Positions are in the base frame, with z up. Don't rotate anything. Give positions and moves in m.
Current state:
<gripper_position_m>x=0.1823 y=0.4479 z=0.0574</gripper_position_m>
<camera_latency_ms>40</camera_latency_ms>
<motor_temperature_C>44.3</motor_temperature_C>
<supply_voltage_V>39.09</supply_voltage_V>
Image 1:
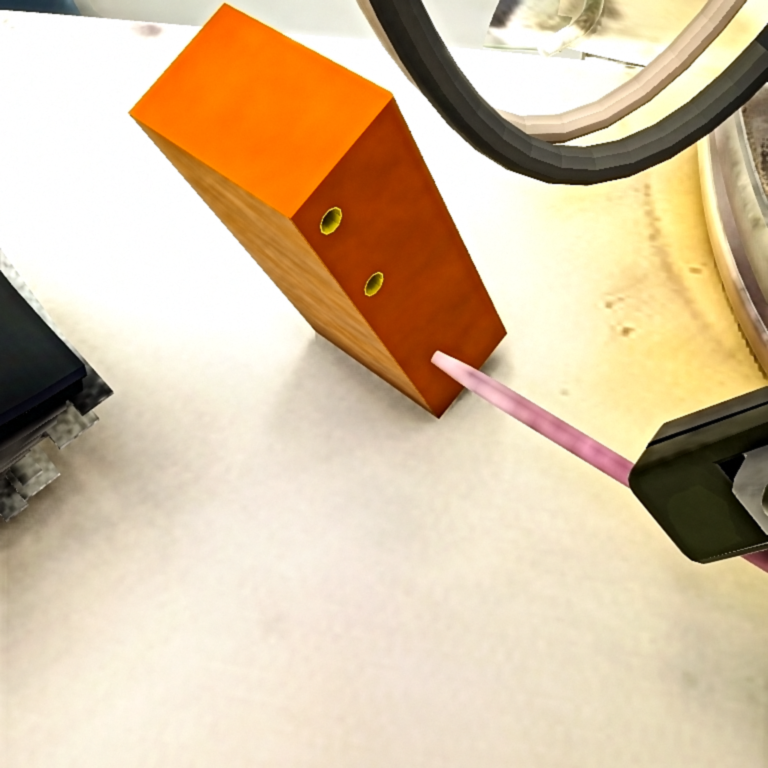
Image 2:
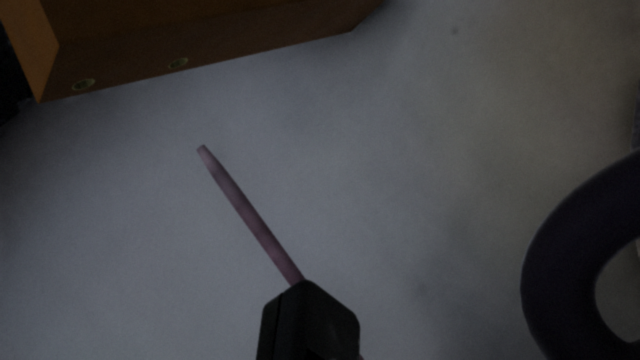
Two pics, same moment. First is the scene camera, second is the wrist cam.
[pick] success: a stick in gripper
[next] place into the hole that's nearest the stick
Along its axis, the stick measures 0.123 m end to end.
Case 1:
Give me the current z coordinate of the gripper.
0.0574 m
